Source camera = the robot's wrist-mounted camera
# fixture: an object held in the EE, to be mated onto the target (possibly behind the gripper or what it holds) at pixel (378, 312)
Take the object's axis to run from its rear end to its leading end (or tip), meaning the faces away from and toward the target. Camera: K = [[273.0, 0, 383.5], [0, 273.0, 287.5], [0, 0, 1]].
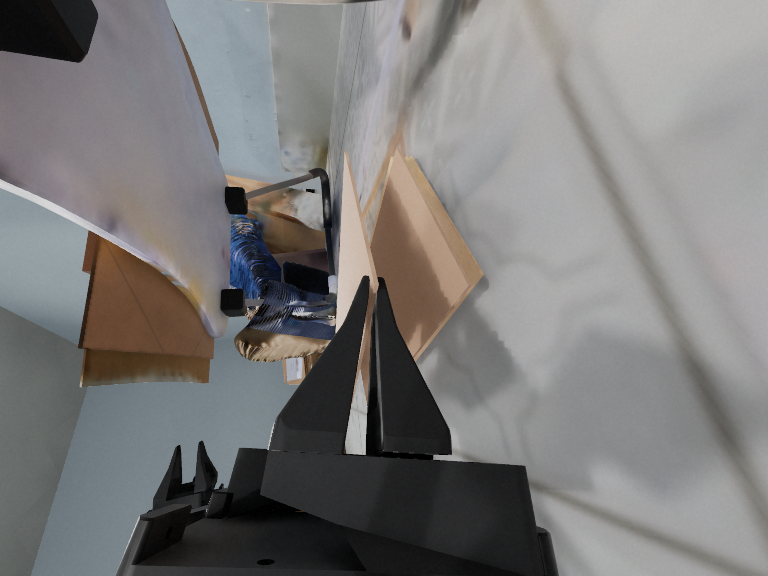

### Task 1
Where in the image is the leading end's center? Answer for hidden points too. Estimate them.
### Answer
(346, 322)
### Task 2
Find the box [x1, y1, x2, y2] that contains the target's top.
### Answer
[351, 149, 447, 408]
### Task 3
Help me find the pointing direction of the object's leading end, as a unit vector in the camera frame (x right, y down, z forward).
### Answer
[0.97, -0.04, 0.24]
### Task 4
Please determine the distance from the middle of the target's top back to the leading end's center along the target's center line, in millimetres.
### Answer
32.9
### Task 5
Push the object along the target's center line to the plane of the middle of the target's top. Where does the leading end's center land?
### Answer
(379, 319)
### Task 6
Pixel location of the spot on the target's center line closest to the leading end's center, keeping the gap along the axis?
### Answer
(346, 314)
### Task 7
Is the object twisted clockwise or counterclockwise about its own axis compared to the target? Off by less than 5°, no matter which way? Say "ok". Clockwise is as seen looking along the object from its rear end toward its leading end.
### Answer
ok
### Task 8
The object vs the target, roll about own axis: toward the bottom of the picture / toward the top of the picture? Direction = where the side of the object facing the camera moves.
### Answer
up
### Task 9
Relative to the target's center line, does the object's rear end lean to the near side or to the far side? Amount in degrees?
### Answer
4° to the far side
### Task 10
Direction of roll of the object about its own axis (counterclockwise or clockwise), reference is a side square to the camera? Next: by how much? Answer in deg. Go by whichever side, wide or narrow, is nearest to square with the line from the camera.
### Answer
32° counterclockwise
